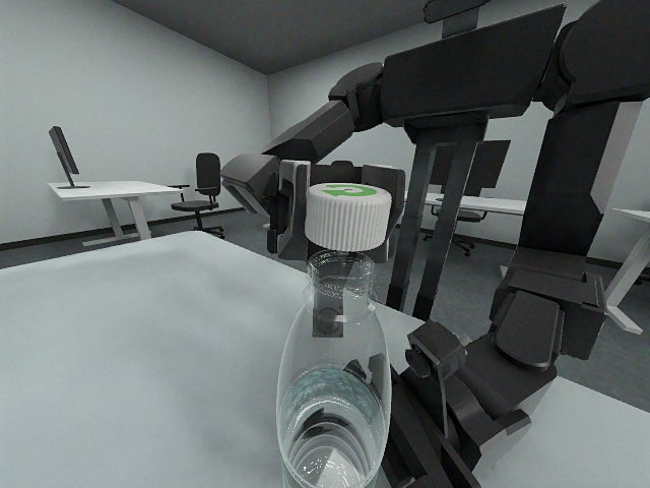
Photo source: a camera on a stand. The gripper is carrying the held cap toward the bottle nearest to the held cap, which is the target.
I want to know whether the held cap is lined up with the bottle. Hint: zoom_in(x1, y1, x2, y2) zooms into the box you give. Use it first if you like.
zoom_in(270, 150, 440, 320)
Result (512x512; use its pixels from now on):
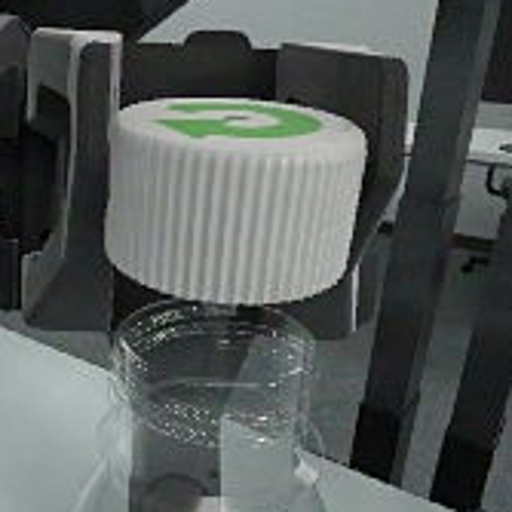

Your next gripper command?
Swing the held cap's upper end 5° away from the camera, pivoting on its lower end. Move the held cap 3 mm toward the camera. Then guide it straight on.
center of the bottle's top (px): (215, 334)
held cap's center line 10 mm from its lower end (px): (230, 174)
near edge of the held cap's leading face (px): (220, 304)
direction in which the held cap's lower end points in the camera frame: [-0.04, 0.89, 0.45]
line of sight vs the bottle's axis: 64°
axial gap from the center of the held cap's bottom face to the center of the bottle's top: 11 mm
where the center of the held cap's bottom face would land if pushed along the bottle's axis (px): (218, 324)
